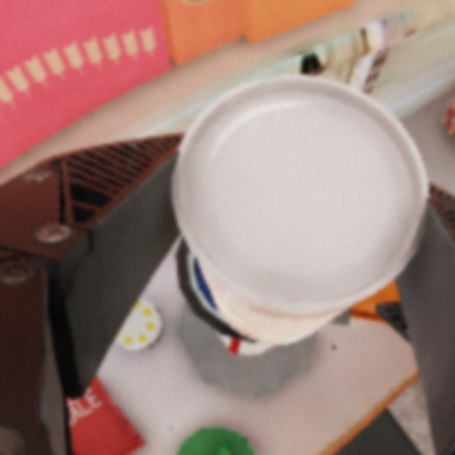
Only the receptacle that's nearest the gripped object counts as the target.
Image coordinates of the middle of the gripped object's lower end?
[275, 278]
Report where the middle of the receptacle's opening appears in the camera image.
[256, 260]
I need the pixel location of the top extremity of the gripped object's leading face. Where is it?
[275, 217]
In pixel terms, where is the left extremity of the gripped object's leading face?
[209, 277]
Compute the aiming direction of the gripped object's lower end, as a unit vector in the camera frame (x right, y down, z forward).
[-0.06, 0.31, 0.95]
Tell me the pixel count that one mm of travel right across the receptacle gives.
2.1
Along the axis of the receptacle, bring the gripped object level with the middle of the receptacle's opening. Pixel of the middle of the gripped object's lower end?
[274, 281]
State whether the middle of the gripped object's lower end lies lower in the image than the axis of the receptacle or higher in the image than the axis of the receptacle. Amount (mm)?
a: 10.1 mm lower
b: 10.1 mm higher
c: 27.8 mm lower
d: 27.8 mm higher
a
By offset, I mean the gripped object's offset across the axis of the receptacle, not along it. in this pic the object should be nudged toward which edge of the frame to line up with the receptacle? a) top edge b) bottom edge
a
